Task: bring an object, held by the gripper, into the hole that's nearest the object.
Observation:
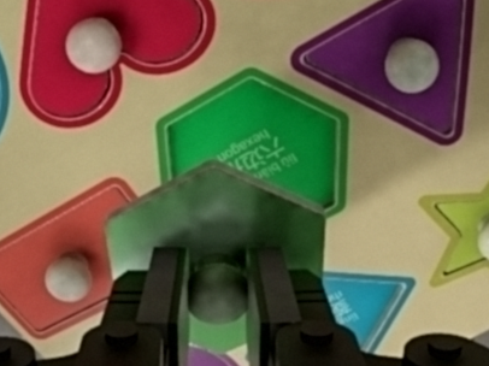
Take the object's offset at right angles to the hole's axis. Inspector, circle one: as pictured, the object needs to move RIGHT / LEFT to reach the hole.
Right

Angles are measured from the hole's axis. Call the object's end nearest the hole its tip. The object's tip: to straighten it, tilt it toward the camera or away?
Away, by 3.3°.

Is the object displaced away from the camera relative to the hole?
No

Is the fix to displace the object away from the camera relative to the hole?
Yes

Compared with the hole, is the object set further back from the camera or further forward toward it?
Further forward
